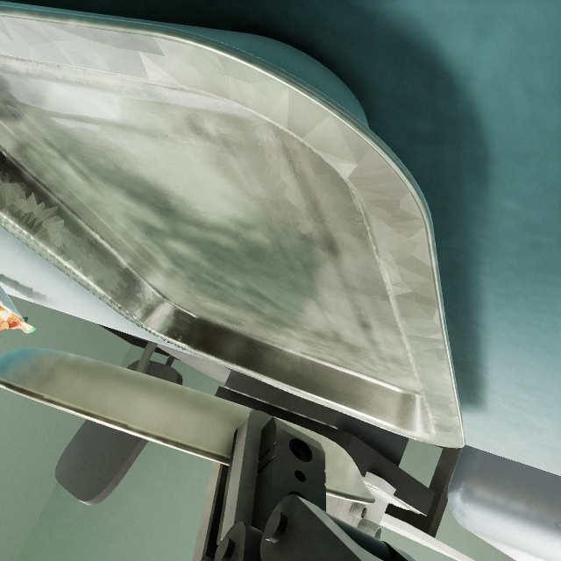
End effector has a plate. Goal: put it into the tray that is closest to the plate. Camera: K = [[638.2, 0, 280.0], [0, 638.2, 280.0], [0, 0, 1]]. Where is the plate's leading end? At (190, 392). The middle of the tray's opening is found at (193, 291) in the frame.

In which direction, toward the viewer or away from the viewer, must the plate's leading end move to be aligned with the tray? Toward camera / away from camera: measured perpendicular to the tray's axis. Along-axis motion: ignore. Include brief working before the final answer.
Leading end at (190, 392), tray at (193, 291)
Gap along the axis ≈ 30.6 mm
Pushed straight in, it lands at (229, 313)
Its miss has a component of 3.9 px away from the viewer
Scale that way ≈ 0.6 px/mm
Offset = 3.9 / 0.6 = 6.5 mm
Answer: Toward

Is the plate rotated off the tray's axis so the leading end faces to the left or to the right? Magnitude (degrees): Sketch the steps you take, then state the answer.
Leading end at (190, 392)
10 mm back along its center line: (181, 421)
If it were straight, that would be at (177, 419)
The difference has a component of 4.1 px to the right
At about 2.96 px/mm, that's 4.1 / 2.96 = 1.4 mm
Its back end leans asin(1.4 / 10) = 8° that way, so its leading end points to the left
Answer: 8° left

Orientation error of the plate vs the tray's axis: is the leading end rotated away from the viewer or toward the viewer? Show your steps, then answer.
If it were straight, the plate would be seen about 86° from end-on
It's seen about 88° from end-on
Its back end leans 88 - 86 = 2° away from the viewer, so its leading end points toward the viewer
Answer: Toward

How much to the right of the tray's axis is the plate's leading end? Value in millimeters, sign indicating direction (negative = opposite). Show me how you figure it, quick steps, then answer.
Leading end at (190, 392), tray at (193, 291)
Gap along the axis ≈ 30.6 mm
Pushed straight in, it lands at (229, 313)
Its miss has a component of 42.0 px to the right
Scale that way ≈ 2.86 px/mm
Offset = 42.0 / 2.86 = 14.7 mm
Answer: 14.7
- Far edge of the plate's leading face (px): (184, 394)
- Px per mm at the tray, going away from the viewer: 0.6
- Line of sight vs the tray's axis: 78°
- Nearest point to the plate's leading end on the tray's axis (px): (152, 372)
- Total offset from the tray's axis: 16.1 mm
